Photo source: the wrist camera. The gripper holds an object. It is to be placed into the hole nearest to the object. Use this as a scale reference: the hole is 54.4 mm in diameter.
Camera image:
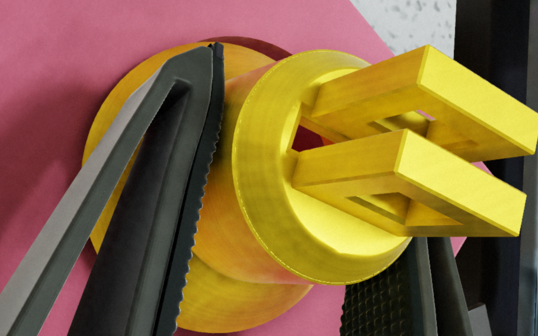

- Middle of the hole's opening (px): [240, 176]
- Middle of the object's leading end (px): [226, 183]
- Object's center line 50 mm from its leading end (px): [407, 153]
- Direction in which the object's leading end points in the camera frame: [-0.48, 0.12, 0.87]
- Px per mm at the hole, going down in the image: 5.1
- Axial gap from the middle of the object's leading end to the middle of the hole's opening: 5 mm
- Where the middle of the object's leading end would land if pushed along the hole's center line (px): [216, 182]

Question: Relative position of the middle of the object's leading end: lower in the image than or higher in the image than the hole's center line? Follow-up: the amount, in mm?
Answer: Lower, 2 mm

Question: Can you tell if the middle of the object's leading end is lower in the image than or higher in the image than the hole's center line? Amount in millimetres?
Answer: Lower, 2 mm

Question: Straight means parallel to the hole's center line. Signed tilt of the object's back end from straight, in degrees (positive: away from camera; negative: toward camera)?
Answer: -2°

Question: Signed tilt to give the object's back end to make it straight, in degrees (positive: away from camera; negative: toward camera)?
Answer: +2°

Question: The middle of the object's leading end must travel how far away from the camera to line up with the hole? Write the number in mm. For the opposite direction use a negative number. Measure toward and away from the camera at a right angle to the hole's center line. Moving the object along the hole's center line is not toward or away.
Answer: +5

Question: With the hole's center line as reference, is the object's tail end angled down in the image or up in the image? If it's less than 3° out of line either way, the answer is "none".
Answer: Up

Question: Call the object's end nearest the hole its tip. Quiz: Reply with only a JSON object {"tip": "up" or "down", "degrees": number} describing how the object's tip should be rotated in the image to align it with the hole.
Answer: {"tip": "up", "degrees": 8}
